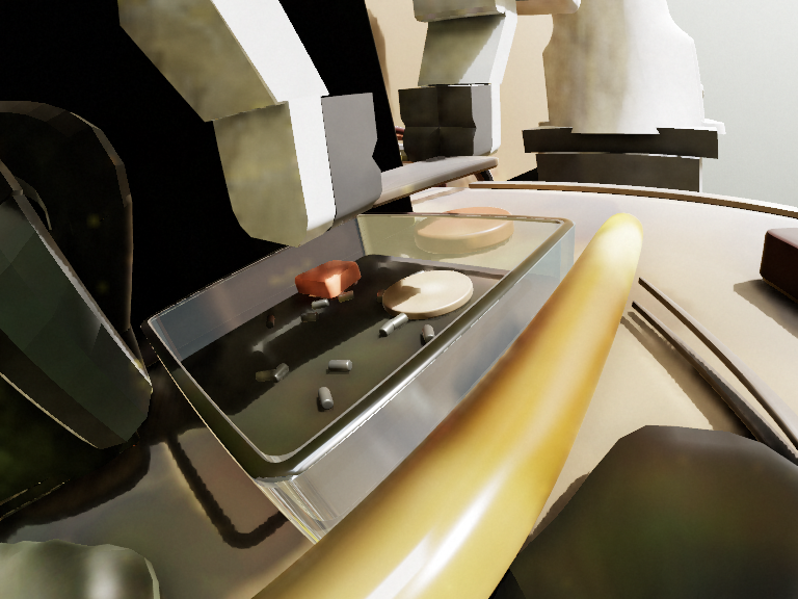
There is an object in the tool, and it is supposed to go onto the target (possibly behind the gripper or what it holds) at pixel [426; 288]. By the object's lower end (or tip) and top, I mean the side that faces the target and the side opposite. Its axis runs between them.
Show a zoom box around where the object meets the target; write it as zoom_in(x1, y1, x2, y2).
zoom_in(300, 100, 550, 350)
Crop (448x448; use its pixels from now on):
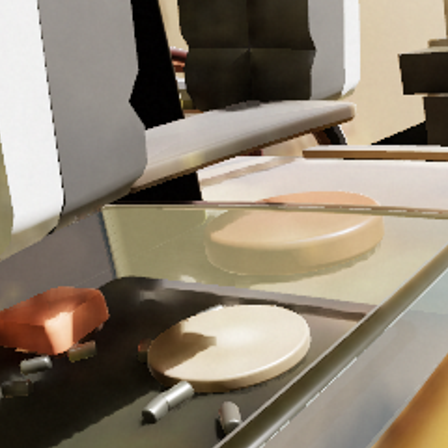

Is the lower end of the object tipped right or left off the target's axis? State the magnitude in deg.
left, 2°

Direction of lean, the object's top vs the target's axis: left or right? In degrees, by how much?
right, 2°

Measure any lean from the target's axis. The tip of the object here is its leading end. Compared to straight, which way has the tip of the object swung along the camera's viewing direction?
Away from the camera

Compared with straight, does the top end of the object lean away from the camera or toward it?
toward

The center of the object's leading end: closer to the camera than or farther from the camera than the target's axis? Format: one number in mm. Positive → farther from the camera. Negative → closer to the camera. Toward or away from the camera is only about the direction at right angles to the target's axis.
-6

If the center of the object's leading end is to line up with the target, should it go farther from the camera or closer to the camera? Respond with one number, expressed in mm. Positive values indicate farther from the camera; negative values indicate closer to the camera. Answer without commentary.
6
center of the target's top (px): (226, 337)
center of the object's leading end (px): (207, 146)
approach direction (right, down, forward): [0.21, 0.88, 0.43]
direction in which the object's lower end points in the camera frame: [0.17, 0.87, 0.47]
